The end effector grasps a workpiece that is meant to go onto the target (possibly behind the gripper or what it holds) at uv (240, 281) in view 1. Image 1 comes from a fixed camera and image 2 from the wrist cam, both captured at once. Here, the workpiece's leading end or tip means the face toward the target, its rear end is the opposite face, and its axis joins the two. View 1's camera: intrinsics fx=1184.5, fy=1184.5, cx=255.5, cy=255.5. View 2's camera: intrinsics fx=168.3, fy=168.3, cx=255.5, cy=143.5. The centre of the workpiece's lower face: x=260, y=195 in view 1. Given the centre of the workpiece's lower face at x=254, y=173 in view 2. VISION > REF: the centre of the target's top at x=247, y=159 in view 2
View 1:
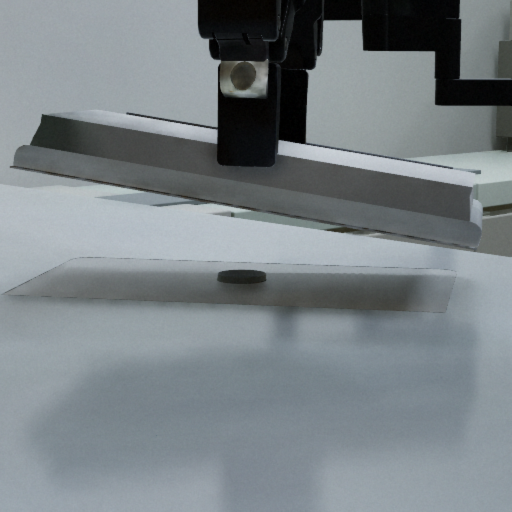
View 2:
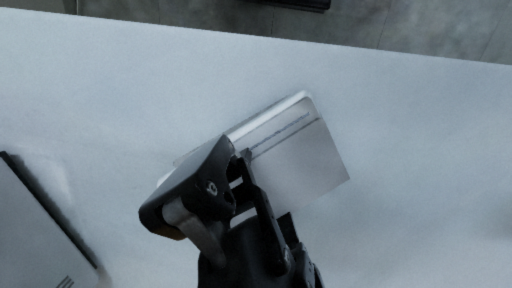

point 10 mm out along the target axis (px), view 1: x=240, y=257
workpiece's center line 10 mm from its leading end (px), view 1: x=264, y=171
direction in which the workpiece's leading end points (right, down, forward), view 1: [-0.15, 0.97, 0.17]
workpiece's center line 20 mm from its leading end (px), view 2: x=256, y=182
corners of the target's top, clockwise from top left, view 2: x=170, y=162, x=293, y=91, x=324, y=156, x=211, y=211
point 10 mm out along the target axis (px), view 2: x=246, y=163
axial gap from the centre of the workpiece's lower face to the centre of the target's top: 37 mm
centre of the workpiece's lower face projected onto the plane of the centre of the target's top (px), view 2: x=254, y=158
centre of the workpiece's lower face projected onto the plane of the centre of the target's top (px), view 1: x=260, y=284

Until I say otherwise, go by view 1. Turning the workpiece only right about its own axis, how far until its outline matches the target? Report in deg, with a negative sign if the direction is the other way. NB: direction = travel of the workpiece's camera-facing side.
-1

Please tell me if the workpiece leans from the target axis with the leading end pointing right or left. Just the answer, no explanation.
left

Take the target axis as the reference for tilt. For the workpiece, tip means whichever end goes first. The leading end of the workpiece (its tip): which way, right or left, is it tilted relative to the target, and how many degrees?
Left, 9°

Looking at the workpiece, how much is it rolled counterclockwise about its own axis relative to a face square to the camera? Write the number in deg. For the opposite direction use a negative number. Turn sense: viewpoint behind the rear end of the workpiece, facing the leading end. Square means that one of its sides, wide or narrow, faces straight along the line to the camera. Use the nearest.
-8

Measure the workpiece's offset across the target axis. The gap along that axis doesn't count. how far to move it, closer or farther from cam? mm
farther, 6 mm

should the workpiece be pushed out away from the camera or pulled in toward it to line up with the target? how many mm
pushed out away from the camera, 6 mm
